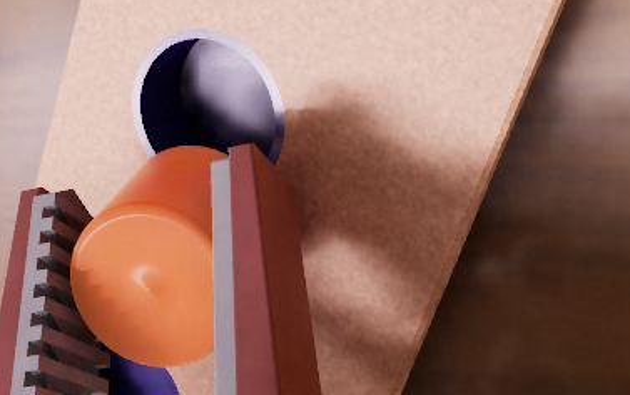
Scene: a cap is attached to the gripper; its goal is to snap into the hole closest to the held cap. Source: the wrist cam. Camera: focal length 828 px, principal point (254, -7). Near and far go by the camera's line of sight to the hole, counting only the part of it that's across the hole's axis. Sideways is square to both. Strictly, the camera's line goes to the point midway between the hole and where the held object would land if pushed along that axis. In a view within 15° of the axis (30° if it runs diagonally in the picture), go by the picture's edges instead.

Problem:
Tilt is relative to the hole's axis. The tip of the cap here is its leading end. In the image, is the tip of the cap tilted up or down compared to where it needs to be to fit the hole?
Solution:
up
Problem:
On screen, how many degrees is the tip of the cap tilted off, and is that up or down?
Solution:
8.7°, up
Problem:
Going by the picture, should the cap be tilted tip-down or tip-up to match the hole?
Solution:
tip-down
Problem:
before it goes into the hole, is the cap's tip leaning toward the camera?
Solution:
no
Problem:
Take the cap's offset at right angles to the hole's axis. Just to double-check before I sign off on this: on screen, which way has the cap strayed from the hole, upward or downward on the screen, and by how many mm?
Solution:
Downward, 14.8 mm
